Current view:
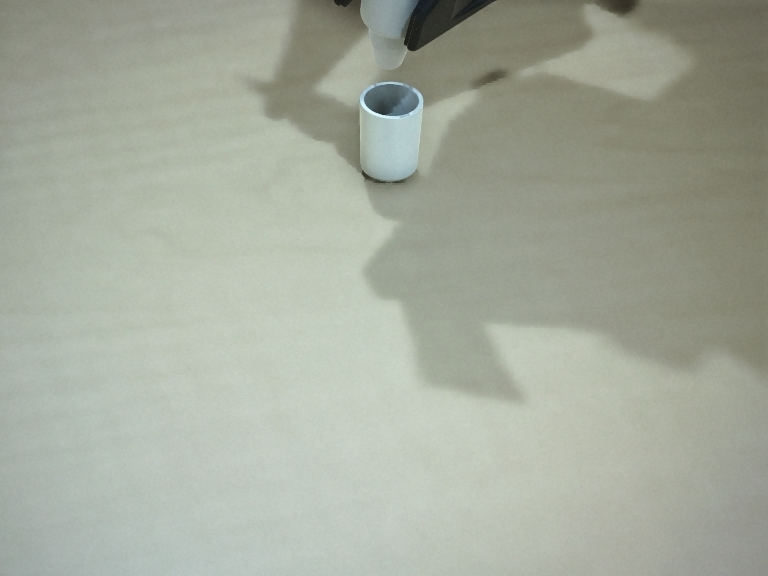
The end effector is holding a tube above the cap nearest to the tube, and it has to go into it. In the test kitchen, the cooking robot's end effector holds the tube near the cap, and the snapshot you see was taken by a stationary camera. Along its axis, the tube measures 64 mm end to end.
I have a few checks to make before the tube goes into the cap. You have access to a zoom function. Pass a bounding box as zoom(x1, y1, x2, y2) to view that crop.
zoom(300, 0, 480, 180)
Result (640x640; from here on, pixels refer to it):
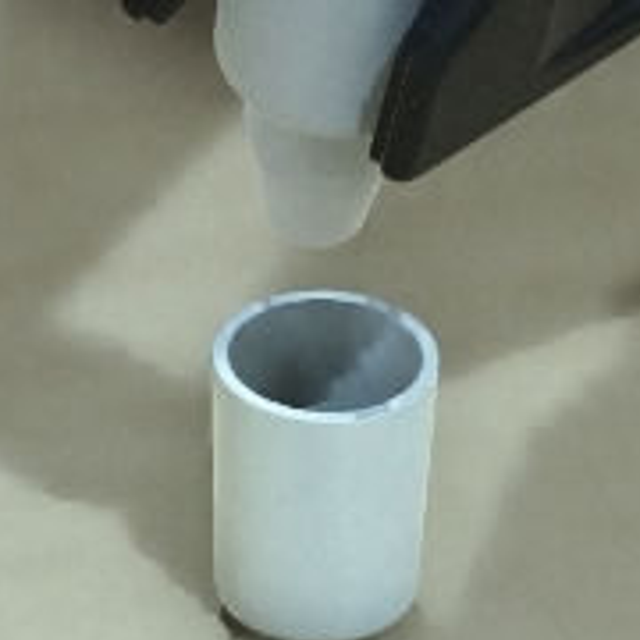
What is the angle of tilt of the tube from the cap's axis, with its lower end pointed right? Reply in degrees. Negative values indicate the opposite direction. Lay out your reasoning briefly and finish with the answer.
Lower end at (311,214)
10 mm back along its center line: (326,109)
If it were straight, that would be at (315,85)
The difference has a component of 11.6 px right
At about 15.52 px/mm, that's 11.6 / 15.52 = 0.7 mm
Its upper end leans asin(0.7 / 10) = 4° that way, so its lower end points left
So: -4
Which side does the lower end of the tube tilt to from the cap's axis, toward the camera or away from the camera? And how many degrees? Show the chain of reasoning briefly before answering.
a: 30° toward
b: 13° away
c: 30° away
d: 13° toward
Lower end at (311,214)
10 mm back along its center line: (326,109)
If it were straight, that would be at (315,85)
The difference has a component of 19.8 px toward the camera
At about 8.58 px/mm, that's 19.8 / 8.58 = 2.3 mm
Its upper end leans asin(2.3 / 10) = 13° that way, so its lower end points away from the camera
So: b
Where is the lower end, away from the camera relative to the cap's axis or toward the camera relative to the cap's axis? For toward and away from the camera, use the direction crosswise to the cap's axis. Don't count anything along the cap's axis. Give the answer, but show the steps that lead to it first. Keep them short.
Lower end at (311,214), cap at (325,355)
Gap along the axis ≈ 12.7 mm
Pushed straight in, it lands at (306,375)
Its miss has a component of 19.7 px toward the camera
Scale that way ≈ 8.69 px/mm
Offset = 19.7 / 8.69 = 2.3 mm
So: toward
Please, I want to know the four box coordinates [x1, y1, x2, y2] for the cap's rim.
[228, 300, 422, 412]
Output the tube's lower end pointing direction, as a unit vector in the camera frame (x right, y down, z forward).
[-0.09, 0.61, 0.78]
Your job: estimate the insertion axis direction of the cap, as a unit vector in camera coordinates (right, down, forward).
[-0.02, 0.78, 0.62]
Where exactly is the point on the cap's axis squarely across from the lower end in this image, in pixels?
(330,195)
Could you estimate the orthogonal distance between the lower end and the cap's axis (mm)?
2.6 mm
